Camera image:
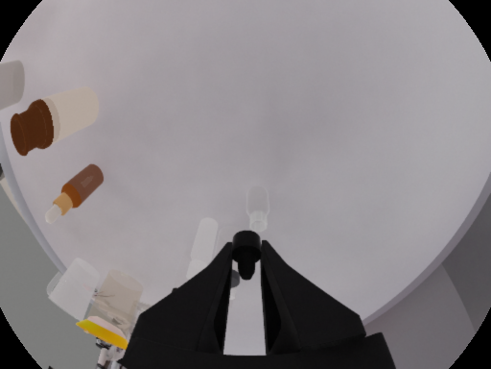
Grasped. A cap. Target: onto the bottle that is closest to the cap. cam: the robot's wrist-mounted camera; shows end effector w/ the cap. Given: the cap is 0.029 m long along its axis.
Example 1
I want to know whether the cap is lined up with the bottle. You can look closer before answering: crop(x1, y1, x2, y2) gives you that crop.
crop(200, 180, 340, 320)
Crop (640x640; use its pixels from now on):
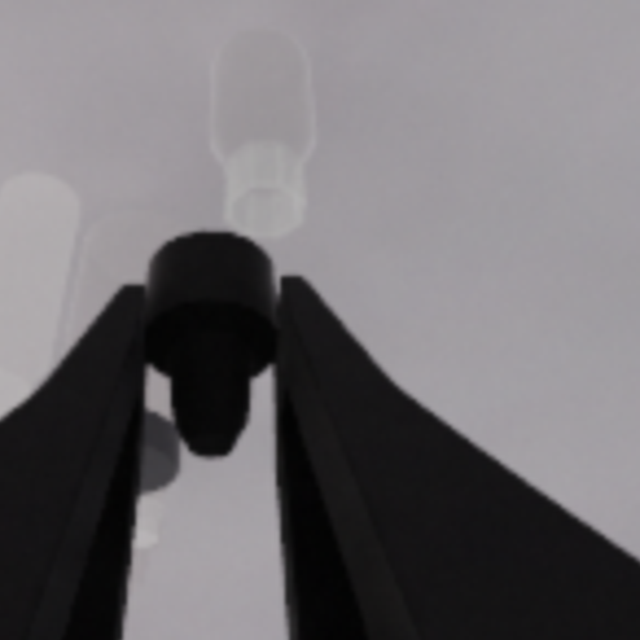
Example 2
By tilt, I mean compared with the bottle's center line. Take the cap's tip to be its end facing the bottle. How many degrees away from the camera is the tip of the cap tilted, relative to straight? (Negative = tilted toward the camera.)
3.1°
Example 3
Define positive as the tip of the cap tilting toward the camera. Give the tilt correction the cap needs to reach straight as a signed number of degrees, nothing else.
3.1
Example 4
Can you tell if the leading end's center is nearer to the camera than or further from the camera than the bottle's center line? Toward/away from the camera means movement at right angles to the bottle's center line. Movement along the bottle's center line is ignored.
nearer
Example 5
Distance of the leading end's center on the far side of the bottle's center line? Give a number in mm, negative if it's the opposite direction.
-7.7
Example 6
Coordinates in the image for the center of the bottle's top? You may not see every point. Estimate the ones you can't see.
[264, 211]
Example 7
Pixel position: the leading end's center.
[210, 276]
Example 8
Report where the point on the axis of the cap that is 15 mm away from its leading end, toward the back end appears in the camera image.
[209, 357]
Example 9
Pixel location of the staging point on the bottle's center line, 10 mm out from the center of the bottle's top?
[265, 254]
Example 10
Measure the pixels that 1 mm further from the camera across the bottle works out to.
4.3
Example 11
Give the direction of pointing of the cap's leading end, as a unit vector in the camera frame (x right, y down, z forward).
[0.02, -0.48, 0.88]
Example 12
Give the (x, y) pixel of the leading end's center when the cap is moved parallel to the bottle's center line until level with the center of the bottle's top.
[214, 176]
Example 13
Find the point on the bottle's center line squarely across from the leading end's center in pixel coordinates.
[267, 310]
